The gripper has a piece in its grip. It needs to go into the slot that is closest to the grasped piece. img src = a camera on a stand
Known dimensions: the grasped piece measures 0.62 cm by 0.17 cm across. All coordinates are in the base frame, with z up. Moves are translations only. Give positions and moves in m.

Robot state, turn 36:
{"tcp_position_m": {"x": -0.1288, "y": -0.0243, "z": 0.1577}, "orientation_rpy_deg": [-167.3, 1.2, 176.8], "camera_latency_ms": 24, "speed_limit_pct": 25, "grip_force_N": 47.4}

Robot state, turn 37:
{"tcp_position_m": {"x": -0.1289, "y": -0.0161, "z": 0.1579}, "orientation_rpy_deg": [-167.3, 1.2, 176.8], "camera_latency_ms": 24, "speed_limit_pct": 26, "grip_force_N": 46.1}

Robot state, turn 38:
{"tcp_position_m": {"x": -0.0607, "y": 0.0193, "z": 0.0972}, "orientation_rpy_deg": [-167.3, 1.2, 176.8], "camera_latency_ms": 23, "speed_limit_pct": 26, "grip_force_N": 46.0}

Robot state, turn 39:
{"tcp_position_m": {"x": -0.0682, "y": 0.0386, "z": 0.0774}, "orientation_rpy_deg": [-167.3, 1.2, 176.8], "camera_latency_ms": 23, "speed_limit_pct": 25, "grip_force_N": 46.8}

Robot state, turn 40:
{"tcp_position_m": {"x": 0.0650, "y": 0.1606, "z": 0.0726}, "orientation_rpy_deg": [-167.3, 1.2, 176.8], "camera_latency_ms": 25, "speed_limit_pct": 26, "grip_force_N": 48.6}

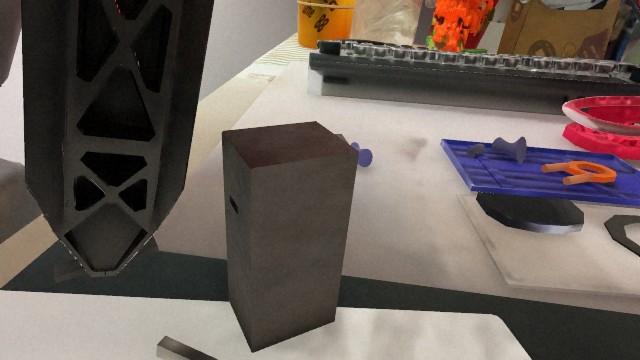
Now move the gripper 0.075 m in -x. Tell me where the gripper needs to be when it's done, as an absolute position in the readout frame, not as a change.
{"x": -0.0100, "y": 0.1606, "z": 0.0726}
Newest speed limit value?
26%
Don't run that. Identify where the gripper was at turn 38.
{"x": -0.0607, "y": 0.0193, "z": 0.0972}
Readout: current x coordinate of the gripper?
0.0650
